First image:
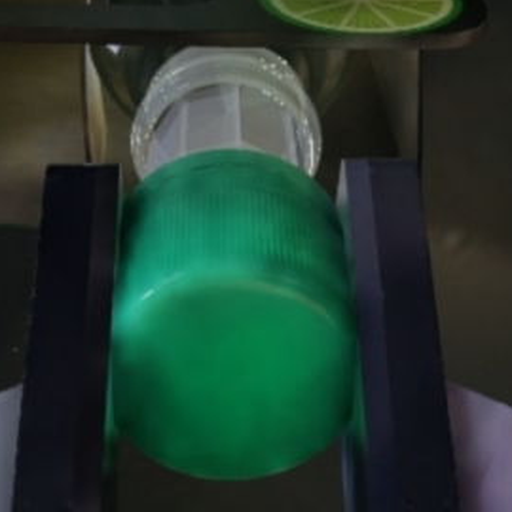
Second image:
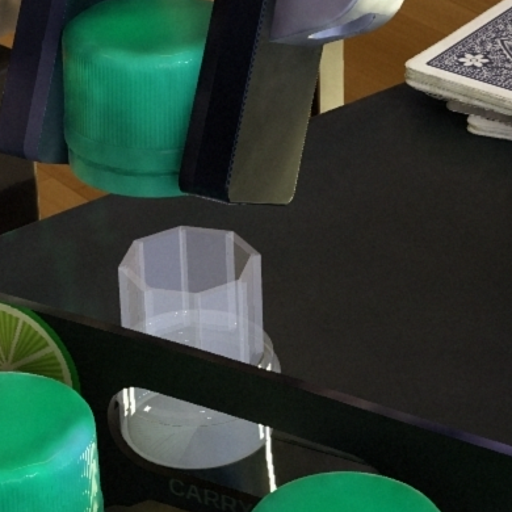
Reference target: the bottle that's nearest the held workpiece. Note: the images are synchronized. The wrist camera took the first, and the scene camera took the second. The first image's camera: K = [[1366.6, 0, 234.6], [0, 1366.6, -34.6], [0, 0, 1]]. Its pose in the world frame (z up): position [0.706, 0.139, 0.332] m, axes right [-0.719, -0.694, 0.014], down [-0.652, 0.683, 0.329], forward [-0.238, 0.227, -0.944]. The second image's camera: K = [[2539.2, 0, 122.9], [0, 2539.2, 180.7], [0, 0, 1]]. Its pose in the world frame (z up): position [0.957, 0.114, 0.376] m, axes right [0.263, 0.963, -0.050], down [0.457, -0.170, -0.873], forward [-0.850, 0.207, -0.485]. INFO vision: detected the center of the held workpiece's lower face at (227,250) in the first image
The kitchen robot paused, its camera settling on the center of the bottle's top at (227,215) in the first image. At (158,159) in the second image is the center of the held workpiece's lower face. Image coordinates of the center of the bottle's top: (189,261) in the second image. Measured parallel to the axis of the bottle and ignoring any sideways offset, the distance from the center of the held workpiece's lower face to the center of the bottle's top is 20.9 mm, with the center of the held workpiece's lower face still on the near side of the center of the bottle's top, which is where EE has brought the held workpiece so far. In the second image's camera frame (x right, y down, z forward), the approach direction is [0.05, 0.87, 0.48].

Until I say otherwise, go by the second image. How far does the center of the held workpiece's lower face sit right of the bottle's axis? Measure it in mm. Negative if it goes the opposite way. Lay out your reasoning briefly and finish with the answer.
Leading end at (158,159), bottle at (189,261)
Gap along the axis ≈ 20.9 mm
Pushed straight on, it lands at (164,286)
Its miss has a component of 26.1 px left
Scale that way ≈ 6.84 px/mm
Offset = 26.1 / 6.84 = 3.8 mm
Answer: -3.8
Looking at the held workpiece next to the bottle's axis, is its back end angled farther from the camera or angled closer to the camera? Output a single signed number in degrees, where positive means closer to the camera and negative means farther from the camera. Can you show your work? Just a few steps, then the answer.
If it were straight, the held workpiece would be seen about 61° from end-on
It's seen about 65° from end-on
Its back end leans 65 - 61 = 4° farther from the camera, so its leading end points closer to the camera
Answer: -4
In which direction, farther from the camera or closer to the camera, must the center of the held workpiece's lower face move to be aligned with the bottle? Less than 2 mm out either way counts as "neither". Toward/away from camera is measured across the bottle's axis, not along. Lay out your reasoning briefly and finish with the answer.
The second image: leading end at (158,159), bottle at (189,261)
The first image: leading end at (227,250), bottle at (227,215)
Let g be the gap along the axis, d the offset away from the second image's camera, and s the offset to the right in the second image
s ≈ -3.8 mm
In the second image it looks 14.5 mm out along the axis: 0.86 g + 0.51 d = 14.5
In the first image it looks -0.1 mm across the axis (right is positive): 0.5 d - 0.86 s = -0.1
Solving: g = 20.9 mm, d = -6.7 mm
Answer: Farther
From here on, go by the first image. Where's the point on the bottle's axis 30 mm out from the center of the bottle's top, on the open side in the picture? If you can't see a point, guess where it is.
(229,363)
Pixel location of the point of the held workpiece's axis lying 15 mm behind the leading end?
(232,340)
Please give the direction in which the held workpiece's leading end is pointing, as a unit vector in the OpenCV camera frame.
[-0.04, -0.39, 0.92]
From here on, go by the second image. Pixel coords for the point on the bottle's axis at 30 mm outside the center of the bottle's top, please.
(181,79)
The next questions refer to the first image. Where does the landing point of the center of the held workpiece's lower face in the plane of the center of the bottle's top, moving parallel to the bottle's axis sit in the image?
(225,159)
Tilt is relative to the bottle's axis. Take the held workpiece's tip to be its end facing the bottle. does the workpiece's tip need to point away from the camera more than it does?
yes
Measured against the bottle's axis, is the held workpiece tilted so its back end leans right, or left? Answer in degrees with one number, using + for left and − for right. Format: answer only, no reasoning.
-1
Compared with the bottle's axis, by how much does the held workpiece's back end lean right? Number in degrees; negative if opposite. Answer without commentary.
1
